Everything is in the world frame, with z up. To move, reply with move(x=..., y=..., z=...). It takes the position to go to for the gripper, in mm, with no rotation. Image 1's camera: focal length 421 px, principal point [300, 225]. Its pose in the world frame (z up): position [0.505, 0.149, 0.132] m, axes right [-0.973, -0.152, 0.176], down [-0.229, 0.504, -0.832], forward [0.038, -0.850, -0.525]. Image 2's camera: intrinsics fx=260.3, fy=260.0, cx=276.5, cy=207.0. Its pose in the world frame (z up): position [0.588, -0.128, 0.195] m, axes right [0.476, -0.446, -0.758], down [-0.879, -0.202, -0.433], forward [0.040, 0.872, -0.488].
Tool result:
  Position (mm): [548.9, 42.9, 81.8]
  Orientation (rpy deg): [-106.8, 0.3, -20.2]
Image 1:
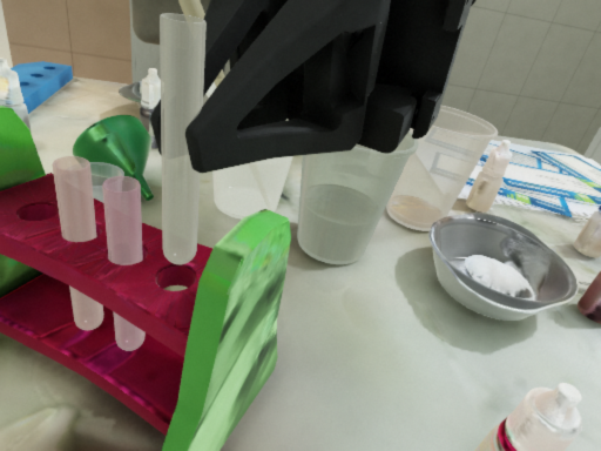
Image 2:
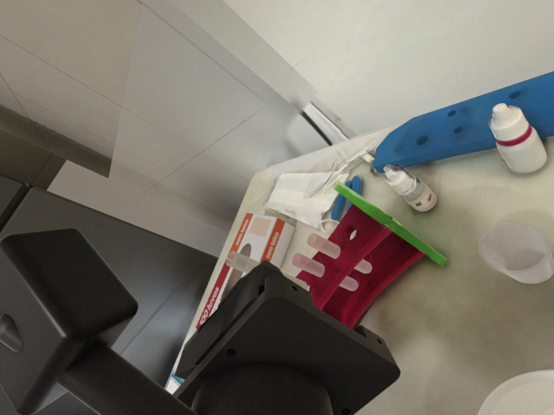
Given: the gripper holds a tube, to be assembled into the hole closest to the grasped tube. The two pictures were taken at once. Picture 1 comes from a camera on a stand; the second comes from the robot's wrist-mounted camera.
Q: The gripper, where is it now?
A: [548.9, 42.9, 81.8]
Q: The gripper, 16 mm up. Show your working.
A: Now at [548.9, 42.9, 81.8]
Move by [0.0, 0.0, 16.0]
x: 548.9 + 0.0 = 548.9
y: 42.9 + 0.0 = 42.9
z: 81.8 + 16.0 = 97.8
Answer: move(x=548.9, y=42.9, z=97.8)
